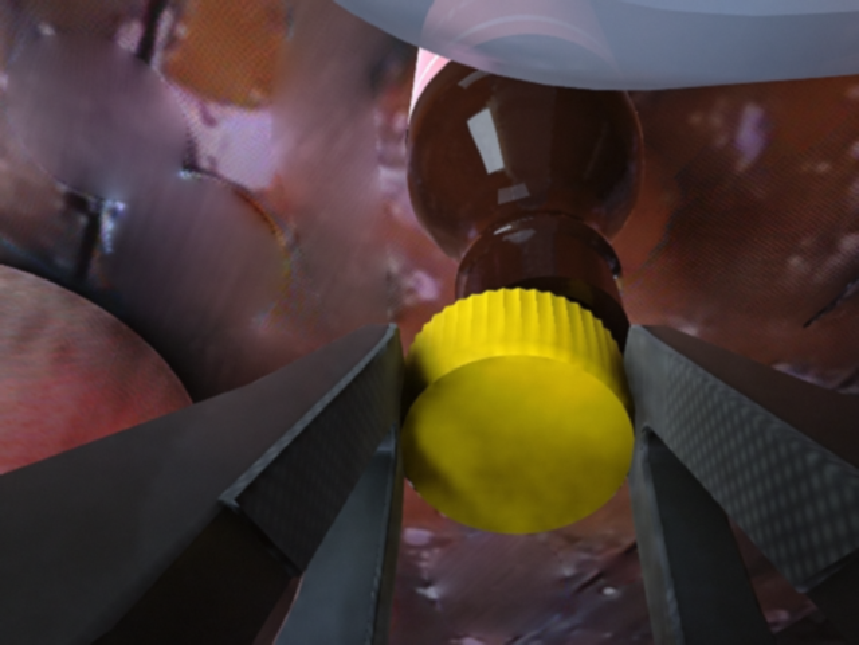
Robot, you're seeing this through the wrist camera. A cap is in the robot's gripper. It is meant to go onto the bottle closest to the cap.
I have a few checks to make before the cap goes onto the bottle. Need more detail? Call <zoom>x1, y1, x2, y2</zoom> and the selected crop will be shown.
<zoom>320, 200, 680, 560</zoom>
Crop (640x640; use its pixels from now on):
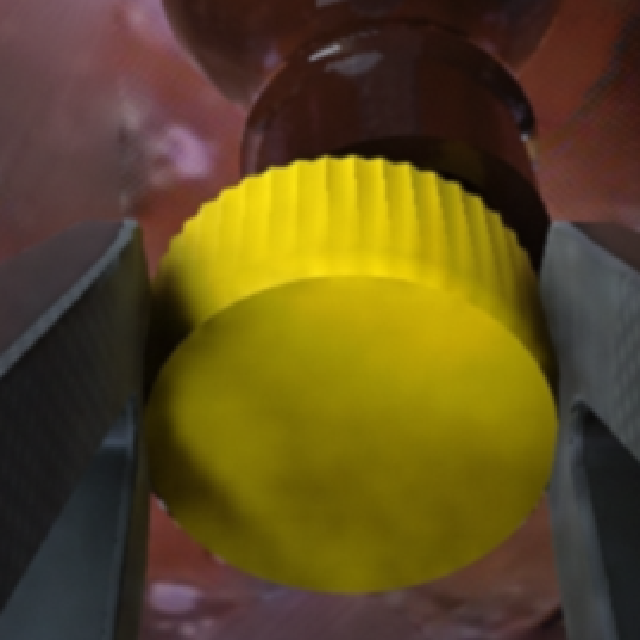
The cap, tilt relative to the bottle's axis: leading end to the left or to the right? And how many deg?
0 degrees
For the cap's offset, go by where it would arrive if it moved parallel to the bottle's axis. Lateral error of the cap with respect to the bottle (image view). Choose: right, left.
Left
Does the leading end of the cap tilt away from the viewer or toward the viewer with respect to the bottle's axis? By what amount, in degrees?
Away, 8 degrees
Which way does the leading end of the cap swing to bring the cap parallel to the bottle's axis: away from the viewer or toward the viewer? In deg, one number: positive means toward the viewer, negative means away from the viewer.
8
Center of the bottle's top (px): (399, 257)
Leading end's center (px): (341, 328)
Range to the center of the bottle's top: 11.0 cm
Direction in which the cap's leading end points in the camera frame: [0.07, -0.52, 0.85]
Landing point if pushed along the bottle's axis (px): (336, 258)
